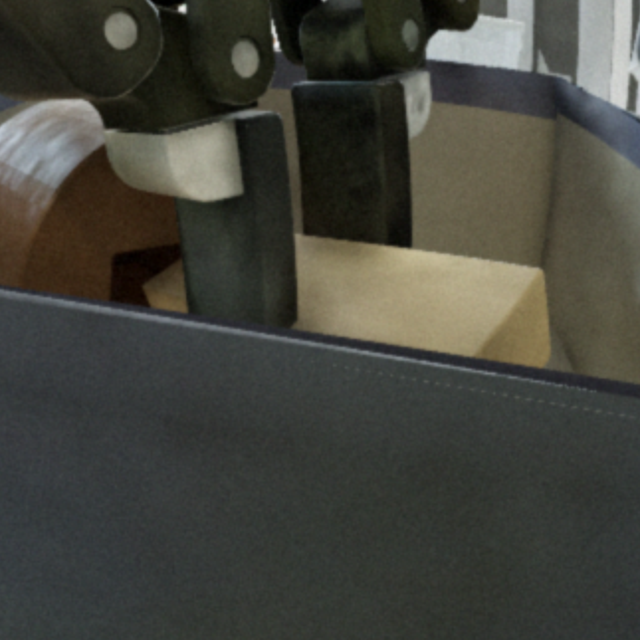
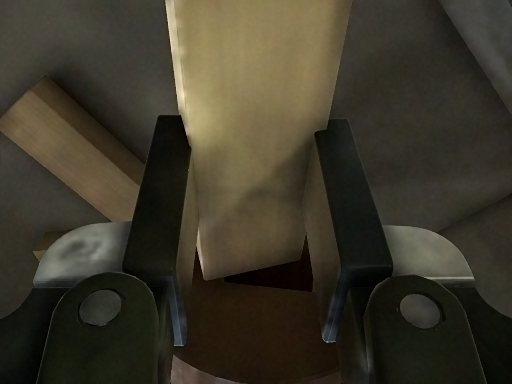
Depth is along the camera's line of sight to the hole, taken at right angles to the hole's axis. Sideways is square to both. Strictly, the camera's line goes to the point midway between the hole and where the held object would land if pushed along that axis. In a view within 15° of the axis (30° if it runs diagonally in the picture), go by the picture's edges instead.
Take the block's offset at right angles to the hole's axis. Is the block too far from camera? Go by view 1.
Yes

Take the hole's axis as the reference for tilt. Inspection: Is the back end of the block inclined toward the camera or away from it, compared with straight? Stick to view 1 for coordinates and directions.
The back end is inclined 10° toward the camera.

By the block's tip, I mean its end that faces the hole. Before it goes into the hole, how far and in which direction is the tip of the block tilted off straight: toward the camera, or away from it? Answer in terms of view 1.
10° away from the camera

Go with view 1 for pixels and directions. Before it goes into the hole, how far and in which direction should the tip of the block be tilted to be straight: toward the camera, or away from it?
10° toward the camera

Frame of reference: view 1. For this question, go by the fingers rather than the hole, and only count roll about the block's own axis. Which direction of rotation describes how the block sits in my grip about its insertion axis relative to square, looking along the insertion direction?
Counterclockwise

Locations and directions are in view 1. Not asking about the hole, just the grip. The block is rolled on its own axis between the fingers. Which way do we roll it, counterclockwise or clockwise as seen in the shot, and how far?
Clockwise, 14°

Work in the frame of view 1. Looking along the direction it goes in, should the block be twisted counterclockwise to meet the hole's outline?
No.

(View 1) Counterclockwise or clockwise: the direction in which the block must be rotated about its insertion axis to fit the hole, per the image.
clockwise

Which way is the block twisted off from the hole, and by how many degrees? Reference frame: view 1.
Counterclockwise, 23°

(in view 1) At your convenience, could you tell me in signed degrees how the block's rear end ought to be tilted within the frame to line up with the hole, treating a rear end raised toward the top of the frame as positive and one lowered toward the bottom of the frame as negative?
-10°

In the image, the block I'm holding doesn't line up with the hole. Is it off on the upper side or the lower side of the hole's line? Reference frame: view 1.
upper

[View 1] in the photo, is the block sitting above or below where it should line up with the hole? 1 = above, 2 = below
1
